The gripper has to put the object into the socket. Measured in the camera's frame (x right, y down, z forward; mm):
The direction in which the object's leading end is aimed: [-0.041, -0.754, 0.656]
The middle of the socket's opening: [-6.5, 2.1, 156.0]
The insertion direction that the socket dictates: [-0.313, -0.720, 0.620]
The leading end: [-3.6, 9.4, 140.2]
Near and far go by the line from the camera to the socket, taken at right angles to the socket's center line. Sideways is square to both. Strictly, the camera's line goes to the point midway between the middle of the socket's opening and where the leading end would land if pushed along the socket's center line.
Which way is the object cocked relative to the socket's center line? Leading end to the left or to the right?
right
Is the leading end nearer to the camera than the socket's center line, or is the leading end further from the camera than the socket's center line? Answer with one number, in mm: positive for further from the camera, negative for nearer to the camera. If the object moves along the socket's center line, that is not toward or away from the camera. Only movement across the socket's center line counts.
-7.5
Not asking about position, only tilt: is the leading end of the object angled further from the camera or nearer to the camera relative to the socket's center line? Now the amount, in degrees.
4° further
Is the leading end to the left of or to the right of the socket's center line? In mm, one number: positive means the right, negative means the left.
-0.6
